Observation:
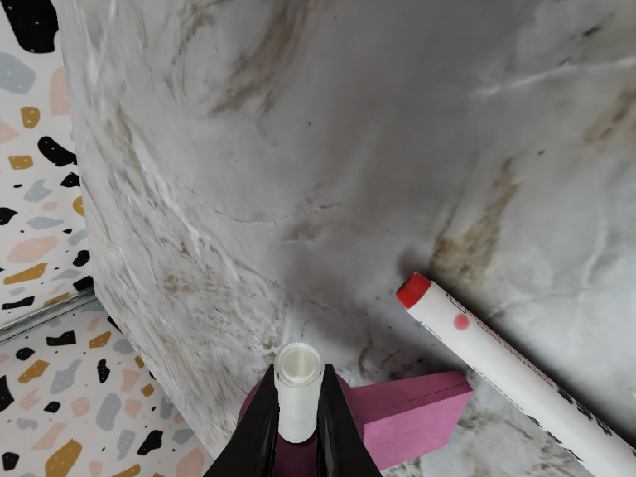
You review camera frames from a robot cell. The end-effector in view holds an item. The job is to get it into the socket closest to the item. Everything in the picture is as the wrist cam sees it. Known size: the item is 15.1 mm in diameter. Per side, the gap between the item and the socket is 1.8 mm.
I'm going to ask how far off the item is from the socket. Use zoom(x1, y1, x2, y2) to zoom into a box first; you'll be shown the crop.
zoom(230, 297, 410, 477)
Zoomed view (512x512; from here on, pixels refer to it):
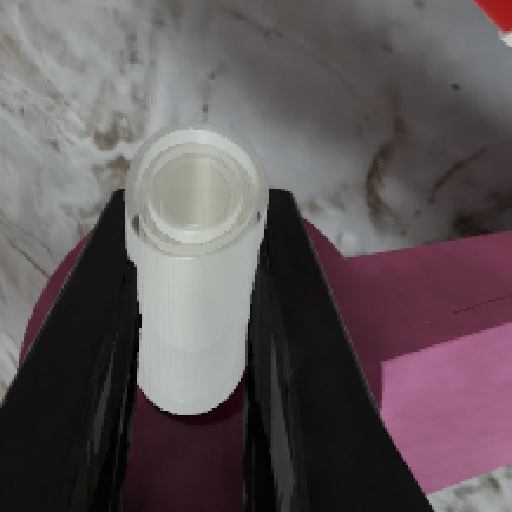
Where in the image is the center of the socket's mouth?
(202, 342)
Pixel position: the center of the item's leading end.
(189, 345)
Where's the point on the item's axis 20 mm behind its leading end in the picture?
(192, 265)
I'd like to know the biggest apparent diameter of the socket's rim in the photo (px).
153
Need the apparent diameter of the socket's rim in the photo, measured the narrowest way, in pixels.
141
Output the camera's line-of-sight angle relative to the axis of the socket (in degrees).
28
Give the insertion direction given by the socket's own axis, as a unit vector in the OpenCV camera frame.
[-0.03, 0.88, 0.47]
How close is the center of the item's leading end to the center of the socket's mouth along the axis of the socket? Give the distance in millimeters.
2 mm
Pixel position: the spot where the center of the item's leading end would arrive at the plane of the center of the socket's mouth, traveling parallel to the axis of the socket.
(189, 355)
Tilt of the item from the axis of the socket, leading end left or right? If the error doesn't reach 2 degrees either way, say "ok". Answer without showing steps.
ok
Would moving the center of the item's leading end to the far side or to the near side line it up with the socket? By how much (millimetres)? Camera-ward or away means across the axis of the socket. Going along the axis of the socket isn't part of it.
2 mm to the far side
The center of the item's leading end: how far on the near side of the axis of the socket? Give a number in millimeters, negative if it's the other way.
2
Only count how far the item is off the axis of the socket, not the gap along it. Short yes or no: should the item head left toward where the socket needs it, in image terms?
No
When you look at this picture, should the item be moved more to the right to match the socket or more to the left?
right
